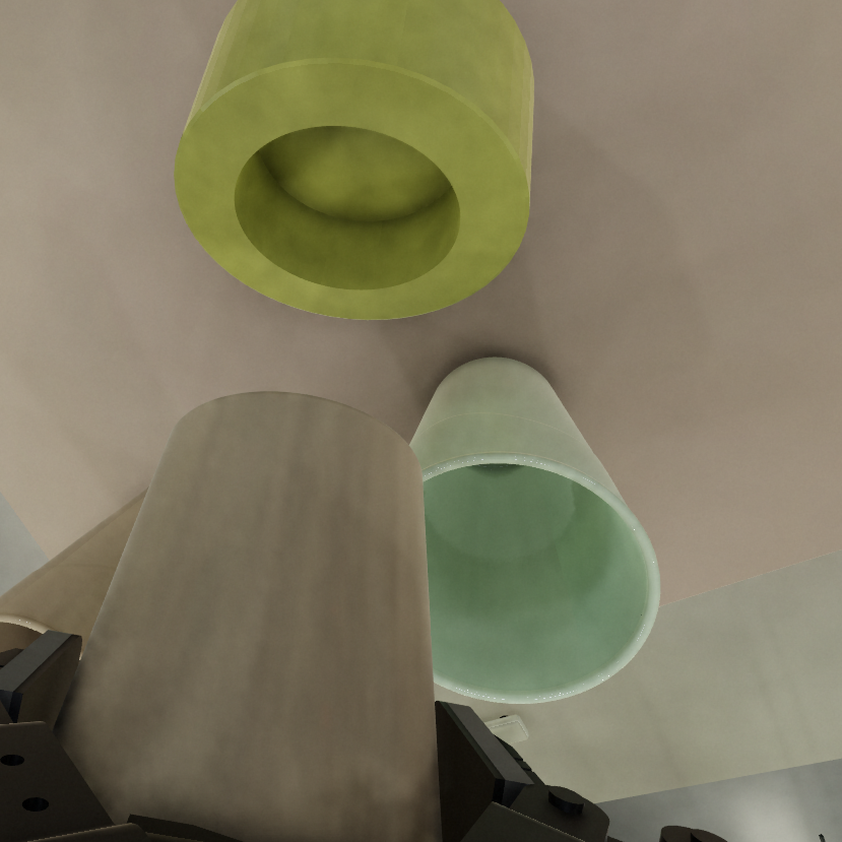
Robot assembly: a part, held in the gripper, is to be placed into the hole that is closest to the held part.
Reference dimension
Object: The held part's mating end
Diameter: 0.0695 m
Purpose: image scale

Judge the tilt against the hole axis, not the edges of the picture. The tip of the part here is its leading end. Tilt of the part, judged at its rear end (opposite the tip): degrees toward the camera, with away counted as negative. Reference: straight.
10°
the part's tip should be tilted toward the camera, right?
yes
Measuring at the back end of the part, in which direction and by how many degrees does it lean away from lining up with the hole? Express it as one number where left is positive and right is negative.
-2°
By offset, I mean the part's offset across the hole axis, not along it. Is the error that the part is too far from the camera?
No
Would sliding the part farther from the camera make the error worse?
No
